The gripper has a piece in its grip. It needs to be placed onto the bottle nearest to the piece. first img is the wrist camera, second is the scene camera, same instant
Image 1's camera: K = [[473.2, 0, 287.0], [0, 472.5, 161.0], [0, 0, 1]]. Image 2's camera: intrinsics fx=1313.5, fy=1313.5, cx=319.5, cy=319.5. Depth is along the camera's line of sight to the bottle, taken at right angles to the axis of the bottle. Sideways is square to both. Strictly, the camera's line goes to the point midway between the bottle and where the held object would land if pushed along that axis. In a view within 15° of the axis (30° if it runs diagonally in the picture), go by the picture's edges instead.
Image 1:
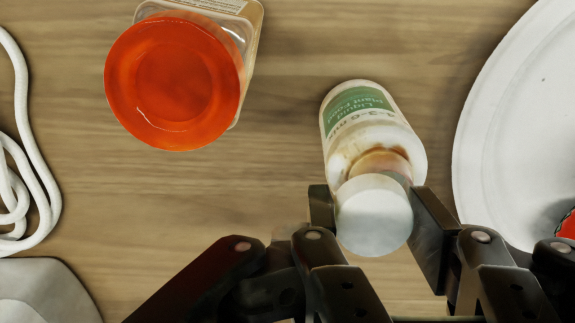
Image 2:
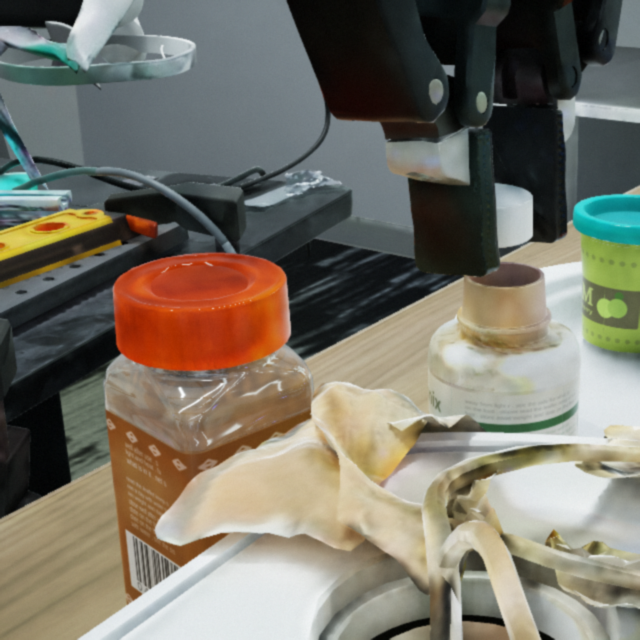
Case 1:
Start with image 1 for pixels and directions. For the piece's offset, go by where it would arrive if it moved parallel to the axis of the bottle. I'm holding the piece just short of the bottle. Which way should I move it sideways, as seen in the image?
Right.

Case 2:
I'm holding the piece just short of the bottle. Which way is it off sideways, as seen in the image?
Left.

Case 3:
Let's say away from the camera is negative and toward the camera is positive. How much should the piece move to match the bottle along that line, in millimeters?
-5.0 mm
